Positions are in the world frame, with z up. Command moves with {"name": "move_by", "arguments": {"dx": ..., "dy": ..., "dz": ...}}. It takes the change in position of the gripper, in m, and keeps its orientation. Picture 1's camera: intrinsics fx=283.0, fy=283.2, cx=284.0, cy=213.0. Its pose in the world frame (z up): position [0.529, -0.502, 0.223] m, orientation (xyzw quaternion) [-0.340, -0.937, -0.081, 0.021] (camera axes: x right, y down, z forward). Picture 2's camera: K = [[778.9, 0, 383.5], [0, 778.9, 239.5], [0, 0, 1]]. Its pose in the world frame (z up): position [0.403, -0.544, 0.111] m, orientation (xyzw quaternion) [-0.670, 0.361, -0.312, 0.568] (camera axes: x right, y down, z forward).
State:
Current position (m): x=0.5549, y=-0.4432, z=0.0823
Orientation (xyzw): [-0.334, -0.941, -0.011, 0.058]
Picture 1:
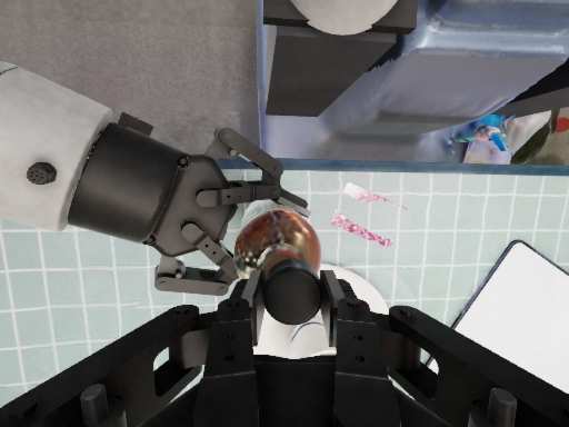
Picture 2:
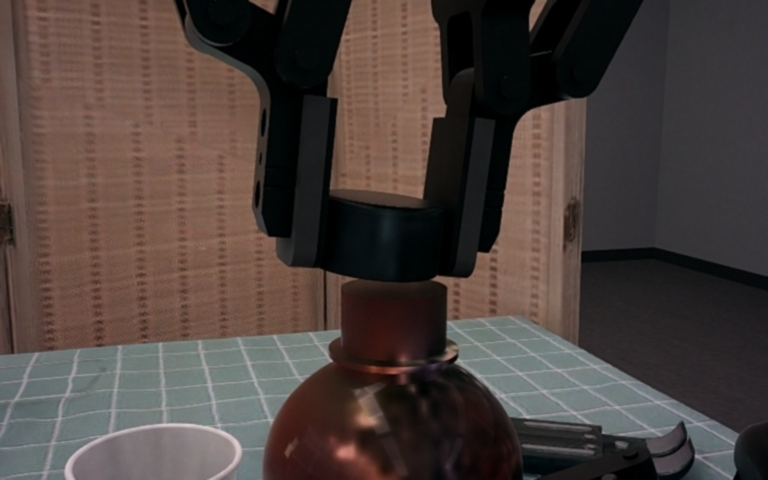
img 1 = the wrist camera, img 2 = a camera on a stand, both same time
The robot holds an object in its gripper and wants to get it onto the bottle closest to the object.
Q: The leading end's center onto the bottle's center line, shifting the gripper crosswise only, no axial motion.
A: {"name": "move_by", "arguments": {"dx": 0.0010, "dy": -0.0054, "dz": 0.0000}}

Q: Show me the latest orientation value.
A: [-0.334, -0.941, -0.011, 0.058]
